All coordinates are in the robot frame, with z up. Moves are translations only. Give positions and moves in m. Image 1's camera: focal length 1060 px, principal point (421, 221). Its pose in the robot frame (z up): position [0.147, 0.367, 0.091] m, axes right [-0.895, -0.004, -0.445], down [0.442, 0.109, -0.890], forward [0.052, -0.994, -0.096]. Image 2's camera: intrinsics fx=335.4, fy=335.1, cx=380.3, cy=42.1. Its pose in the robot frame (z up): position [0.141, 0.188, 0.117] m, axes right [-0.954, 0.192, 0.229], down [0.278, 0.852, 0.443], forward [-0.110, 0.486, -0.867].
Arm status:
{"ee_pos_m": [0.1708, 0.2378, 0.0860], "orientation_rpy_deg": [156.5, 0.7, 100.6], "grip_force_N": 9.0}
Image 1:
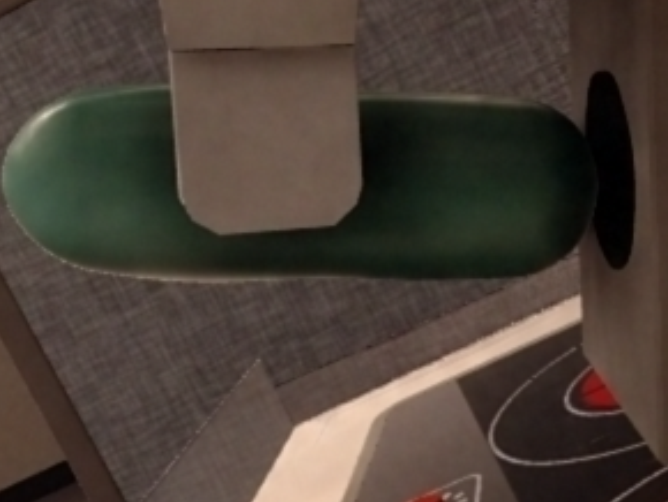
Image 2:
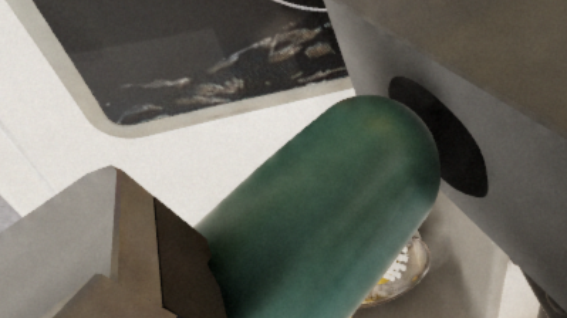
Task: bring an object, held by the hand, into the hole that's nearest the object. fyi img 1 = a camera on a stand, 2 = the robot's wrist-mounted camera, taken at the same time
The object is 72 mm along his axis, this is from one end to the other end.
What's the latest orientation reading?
[156.5, 0.7, 100.6]
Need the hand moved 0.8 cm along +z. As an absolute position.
[0.1708, 0.2378, 0.0940]
